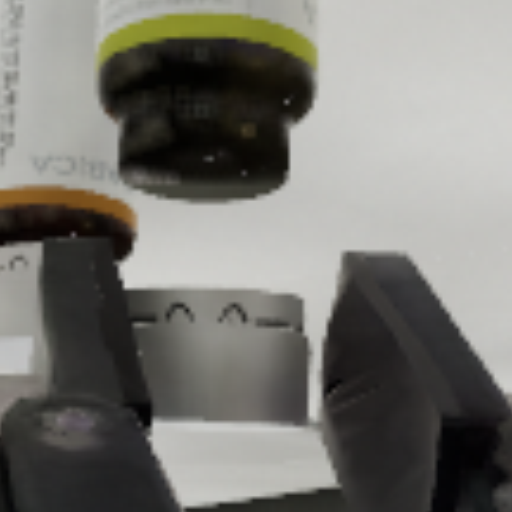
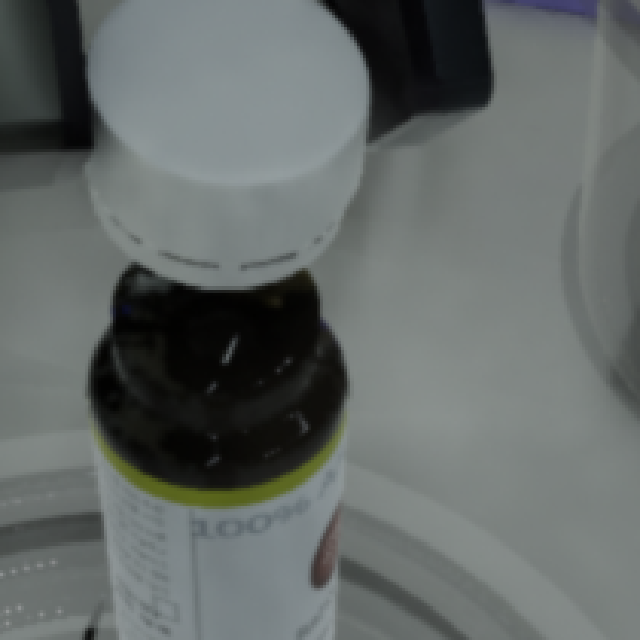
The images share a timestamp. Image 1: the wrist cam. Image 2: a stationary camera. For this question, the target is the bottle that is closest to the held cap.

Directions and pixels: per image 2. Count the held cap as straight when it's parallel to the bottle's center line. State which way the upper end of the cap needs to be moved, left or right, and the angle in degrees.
Left, 4 degrees

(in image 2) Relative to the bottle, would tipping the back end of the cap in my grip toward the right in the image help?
No

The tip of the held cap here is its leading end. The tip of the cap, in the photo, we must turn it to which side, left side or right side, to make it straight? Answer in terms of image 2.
right

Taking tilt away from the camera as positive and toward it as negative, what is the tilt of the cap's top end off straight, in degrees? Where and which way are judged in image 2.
-9°

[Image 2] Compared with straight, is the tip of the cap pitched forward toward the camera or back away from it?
The tip is pitched back away from the camera.
